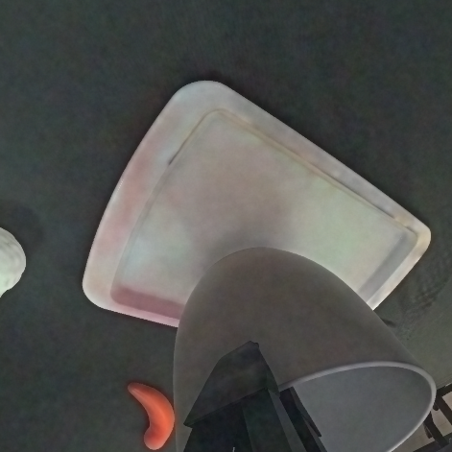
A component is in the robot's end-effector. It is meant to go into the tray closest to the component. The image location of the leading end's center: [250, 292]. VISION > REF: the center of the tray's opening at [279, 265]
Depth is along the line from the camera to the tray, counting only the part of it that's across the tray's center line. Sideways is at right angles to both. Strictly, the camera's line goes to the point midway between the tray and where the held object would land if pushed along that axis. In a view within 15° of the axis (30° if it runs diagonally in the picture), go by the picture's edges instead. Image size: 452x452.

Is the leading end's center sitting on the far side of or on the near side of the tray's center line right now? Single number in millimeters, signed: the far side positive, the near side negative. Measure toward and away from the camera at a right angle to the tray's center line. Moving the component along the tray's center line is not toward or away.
5.6
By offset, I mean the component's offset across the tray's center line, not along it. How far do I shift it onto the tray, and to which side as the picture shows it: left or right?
26.0 mm to the right
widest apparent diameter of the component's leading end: 114 px
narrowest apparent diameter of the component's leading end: 81 px
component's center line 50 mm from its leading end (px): [272, 349]
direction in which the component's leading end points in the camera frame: [-0.27, -0.64, 0.72]
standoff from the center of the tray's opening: 5.2 mm
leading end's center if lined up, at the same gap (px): [282, 270]
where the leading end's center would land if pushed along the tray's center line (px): [248, 287]
